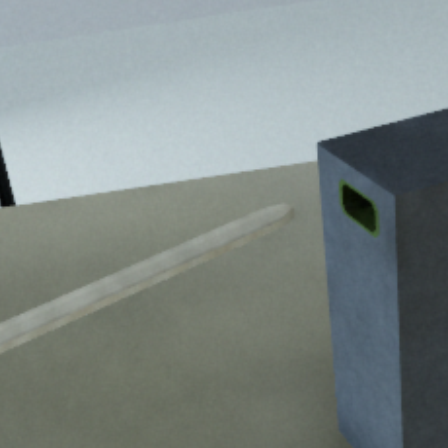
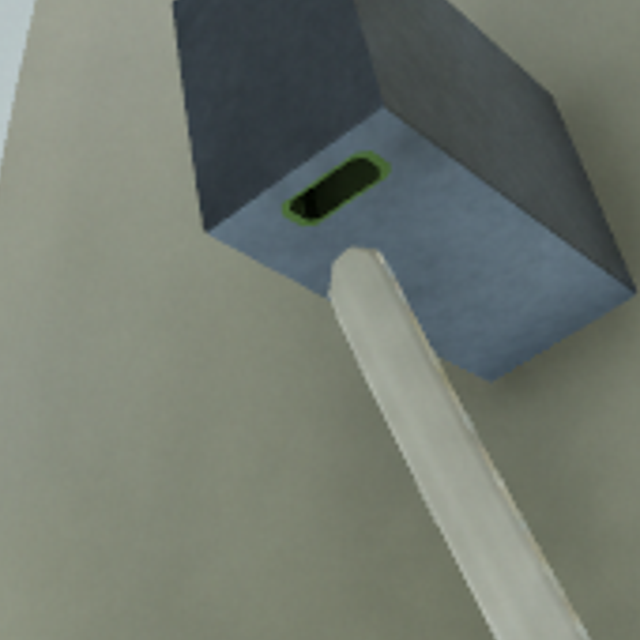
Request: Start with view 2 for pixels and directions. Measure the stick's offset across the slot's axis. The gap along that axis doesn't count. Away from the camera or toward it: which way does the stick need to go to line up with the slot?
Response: away
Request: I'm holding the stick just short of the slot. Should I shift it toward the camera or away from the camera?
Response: I should shift it away from the camera.
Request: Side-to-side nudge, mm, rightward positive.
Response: 0.6 mm
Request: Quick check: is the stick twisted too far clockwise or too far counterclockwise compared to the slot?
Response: counterclockwise
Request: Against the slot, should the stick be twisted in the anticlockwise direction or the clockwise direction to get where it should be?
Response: clockwise
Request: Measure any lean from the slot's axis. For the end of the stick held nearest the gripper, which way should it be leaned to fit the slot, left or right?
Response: left
